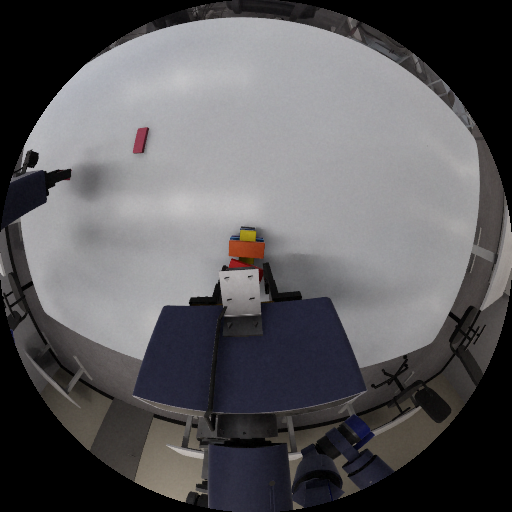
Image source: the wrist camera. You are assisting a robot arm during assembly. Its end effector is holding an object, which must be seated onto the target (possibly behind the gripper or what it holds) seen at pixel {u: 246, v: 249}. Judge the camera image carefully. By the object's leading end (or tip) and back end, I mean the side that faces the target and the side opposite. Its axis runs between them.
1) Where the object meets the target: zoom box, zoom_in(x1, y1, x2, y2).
zoom_in(190, 210, 290, 310)
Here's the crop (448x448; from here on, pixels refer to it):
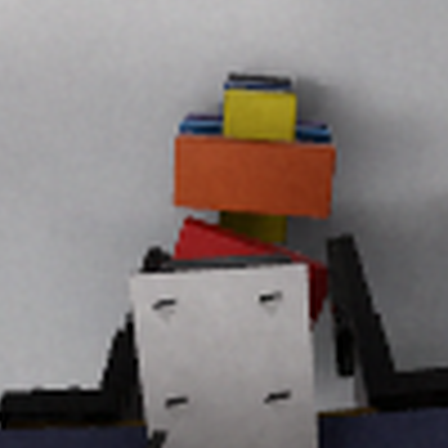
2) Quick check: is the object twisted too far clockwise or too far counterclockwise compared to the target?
clockwise
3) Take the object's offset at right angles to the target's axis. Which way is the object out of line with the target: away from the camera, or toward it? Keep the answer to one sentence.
It is out of line away from the camera.
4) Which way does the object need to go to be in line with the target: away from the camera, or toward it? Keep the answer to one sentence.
It needs to go toward the camera.
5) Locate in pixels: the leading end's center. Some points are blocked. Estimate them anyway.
x=249, y=271
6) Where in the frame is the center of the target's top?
x=253, y=179
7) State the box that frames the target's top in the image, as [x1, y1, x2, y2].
[171, 137, 337, 220]
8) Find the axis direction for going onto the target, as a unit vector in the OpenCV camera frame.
[-0.03, -0.31, 0.95]
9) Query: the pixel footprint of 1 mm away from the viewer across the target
3.6
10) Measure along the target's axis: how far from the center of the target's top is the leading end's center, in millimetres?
Unclear at this size: roughly 0 to 12 mm. A closer look would settle it.
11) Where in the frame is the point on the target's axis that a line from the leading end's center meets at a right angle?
x=253, y=180
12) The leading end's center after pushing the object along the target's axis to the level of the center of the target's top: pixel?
x=249, y=269
